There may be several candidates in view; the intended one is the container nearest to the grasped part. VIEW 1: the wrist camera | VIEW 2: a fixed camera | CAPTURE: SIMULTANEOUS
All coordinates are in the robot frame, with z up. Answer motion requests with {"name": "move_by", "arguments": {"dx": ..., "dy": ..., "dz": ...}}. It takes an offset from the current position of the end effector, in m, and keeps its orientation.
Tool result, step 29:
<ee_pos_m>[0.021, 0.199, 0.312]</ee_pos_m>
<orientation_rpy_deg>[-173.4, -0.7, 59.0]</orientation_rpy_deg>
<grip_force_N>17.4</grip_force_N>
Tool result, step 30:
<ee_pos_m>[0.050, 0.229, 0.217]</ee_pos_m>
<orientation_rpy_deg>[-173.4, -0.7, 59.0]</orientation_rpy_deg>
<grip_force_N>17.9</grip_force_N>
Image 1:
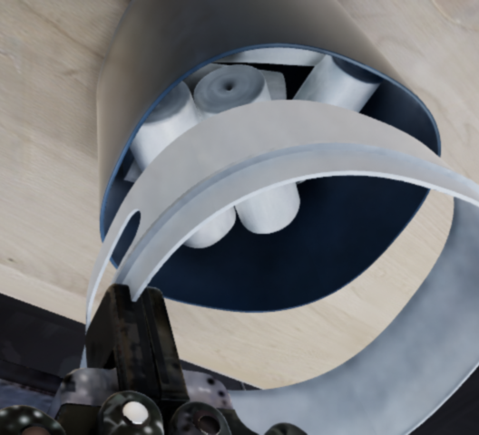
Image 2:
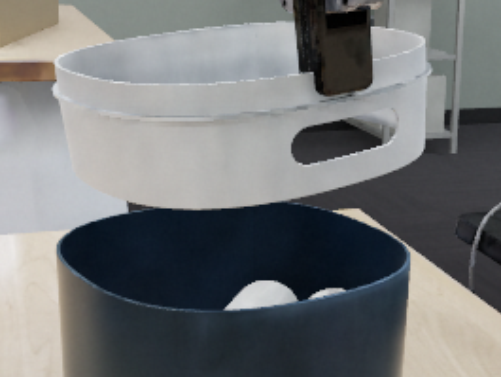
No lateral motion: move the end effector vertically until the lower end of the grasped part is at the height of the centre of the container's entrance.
{"name": "move_by", "arguments": {"dx": 0.000, "dy": 0.000, "dz": -0.041}}
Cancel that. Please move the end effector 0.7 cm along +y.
{"name": "move_by", "arguments": {"dx": 0.000, "dy": 0.007, "dz": 0.000}}
